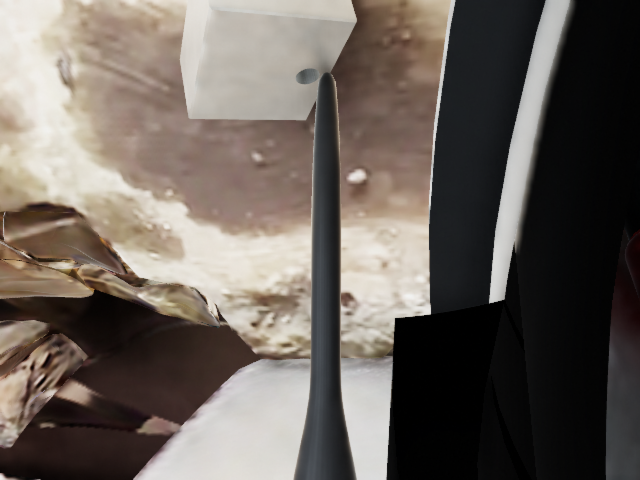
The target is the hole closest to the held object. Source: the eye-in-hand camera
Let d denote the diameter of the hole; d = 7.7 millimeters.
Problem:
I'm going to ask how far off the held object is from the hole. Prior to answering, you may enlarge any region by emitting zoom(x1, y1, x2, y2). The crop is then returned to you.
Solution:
zoom(290, 40, 400, 150)
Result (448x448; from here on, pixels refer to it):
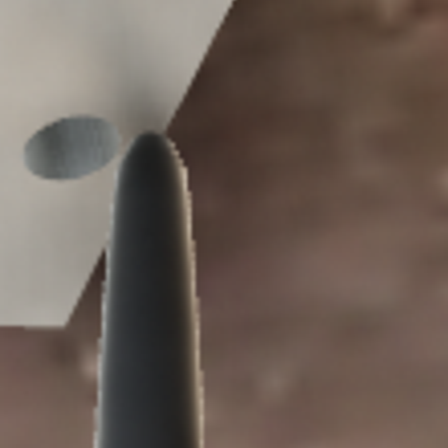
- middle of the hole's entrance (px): (71, 148)
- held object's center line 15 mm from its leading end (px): (150, 293)
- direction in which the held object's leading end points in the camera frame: [0.01, -0.87, 0.49]
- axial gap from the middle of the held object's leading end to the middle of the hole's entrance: 1 mm
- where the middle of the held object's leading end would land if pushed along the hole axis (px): (148, 139)
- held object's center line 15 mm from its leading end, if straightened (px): (193, 312)
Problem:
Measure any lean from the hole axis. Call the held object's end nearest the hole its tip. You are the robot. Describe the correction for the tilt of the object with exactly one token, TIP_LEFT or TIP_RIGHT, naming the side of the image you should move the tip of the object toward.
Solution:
TIP_LEFT
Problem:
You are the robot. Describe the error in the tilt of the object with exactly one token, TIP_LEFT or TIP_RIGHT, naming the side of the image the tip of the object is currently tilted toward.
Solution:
TIP_RIGHT
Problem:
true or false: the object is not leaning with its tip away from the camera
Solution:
false
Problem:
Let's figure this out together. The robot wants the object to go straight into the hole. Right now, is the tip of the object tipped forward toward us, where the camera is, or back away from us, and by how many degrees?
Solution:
Back away from us, 11.9 degrees.
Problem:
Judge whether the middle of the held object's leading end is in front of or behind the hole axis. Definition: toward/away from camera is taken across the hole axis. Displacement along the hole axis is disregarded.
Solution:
behind
